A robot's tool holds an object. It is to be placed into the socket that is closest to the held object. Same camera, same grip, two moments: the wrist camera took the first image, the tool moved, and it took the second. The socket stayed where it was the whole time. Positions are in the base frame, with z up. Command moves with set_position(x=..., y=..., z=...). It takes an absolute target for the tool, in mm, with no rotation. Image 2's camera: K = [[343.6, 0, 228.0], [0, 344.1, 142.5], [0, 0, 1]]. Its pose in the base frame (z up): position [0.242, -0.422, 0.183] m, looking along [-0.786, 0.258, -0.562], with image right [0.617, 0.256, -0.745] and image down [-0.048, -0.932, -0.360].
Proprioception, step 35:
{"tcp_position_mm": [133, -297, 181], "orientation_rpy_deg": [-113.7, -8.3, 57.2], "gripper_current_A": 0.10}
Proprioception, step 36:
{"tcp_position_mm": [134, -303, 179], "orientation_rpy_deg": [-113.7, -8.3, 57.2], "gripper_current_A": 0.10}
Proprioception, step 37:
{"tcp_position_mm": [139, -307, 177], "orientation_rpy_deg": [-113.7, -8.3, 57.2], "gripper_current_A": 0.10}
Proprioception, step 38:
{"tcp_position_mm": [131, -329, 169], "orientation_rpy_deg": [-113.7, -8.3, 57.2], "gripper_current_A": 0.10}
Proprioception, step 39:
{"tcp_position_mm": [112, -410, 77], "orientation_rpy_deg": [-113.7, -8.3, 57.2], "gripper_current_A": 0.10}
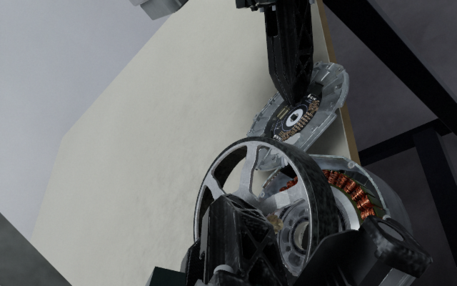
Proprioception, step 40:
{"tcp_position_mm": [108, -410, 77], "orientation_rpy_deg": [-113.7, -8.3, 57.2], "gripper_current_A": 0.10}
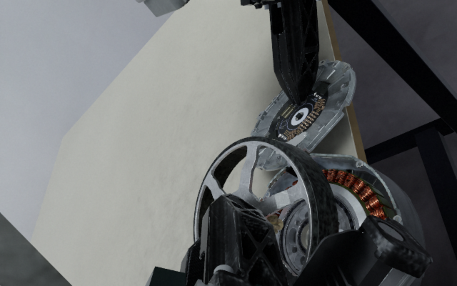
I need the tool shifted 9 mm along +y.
set_position(x=108, y=-401, z=77)
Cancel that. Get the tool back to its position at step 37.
set_position(x=139, y=-307, z=177)
